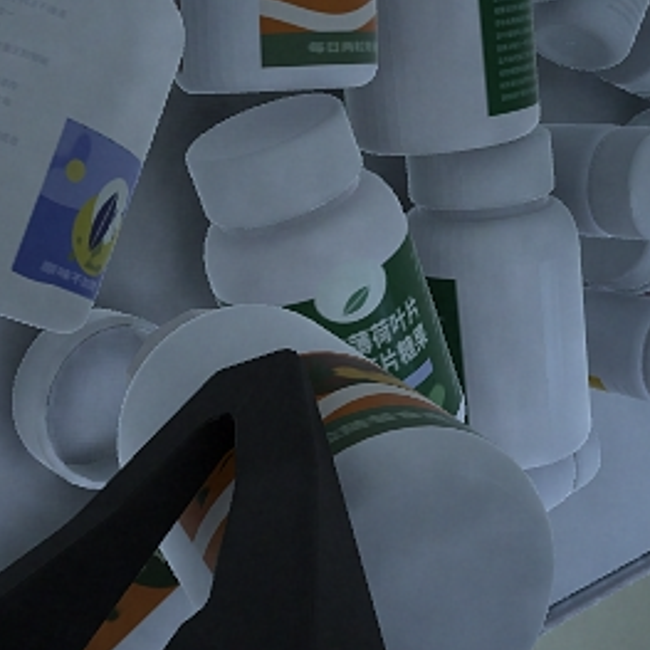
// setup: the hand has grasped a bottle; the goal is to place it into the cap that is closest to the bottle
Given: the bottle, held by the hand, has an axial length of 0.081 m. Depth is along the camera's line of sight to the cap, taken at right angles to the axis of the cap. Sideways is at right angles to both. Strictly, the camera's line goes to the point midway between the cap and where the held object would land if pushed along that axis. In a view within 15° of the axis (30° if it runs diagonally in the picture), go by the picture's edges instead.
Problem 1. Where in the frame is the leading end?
(204, 387)

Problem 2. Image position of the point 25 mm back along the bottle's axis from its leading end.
(250, 437)

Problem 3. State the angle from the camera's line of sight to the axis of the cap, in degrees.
34°

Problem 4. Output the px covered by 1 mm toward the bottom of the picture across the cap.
4.5

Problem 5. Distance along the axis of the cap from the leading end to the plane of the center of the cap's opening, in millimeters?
29.2 mm

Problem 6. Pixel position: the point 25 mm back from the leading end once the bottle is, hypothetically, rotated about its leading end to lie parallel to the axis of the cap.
(283, 418)

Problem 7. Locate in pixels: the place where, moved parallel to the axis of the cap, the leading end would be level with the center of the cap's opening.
(129, 358)

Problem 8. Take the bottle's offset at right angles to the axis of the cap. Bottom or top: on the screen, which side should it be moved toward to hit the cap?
bottom

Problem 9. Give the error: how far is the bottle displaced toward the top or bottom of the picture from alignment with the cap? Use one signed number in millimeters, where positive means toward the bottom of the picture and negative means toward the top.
-10.2 mm

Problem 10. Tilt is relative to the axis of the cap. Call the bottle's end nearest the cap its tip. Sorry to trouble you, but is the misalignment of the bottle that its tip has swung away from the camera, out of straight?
Yes

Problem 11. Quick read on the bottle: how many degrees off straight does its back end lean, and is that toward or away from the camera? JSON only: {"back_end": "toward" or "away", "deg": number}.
{"back_end": "toward", "deg": 11}

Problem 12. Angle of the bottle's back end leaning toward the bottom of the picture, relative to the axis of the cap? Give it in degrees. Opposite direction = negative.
13

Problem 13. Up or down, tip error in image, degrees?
Up 13°

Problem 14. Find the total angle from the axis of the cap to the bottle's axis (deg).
17°
